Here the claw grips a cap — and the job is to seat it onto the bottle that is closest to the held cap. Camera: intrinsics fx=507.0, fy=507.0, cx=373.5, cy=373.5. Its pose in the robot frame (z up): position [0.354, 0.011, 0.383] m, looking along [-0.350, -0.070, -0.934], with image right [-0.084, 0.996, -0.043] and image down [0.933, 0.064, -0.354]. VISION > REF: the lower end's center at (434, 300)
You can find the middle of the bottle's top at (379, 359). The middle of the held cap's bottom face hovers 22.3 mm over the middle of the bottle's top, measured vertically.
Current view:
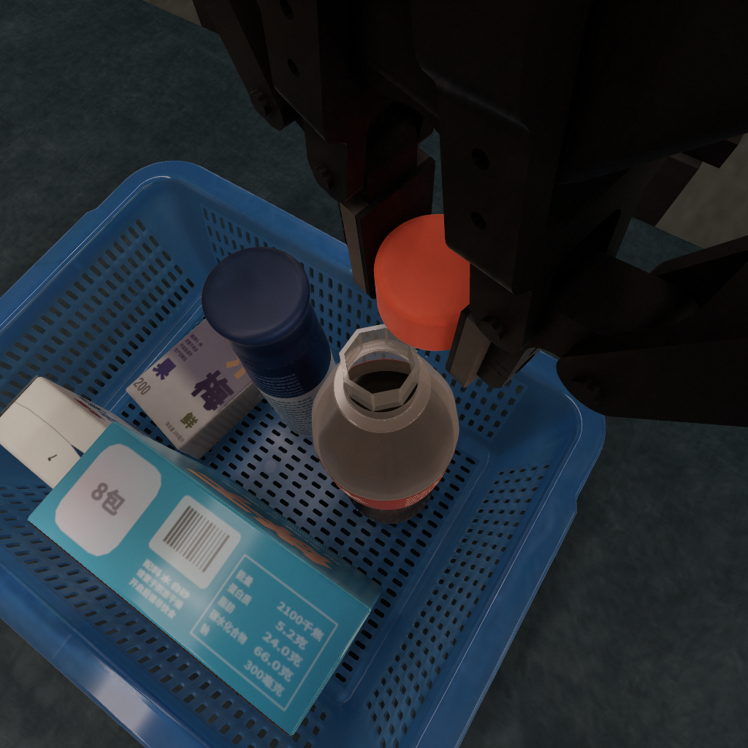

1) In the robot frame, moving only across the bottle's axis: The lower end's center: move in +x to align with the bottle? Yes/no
Yes
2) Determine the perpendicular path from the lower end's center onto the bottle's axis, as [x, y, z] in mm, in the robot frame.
[8.2, -14.3, 0.0]
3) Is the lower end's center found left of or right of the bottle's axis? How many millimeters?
14.6 mm right
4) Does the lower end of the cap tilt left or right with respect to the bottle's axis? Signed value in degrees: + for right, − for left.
1
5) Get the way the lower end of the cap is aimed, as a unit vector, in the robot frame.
[0.00, 0.02, -1.00]
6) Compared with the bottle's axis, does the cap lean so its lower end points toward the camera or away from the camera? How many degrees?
0°
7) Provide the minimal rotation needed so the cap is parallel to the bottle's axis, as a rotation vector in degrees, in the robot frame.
[-1, 0, 0]
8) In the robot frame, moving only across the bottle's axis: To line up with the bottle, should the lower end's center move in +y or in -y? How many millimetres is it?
14.3 mm -y
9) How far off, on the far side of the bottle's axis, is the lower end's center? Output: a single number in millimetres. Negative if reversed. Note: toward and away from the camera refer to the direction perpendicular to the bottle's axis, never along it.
7.8
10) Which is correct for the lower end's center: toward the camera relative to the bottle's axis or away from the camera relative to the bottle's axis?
Away
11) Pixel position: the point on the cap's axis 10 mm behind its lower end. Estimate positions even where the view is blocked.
(436, 279)
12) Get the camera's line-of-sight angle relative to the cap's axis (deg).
29
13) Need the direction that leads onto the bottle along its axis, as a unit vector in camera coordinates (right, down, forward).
[0.04, 0.35, 0.93]
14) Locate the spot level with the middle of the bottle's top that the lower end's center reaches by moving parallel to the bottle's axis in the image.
(429, 337)
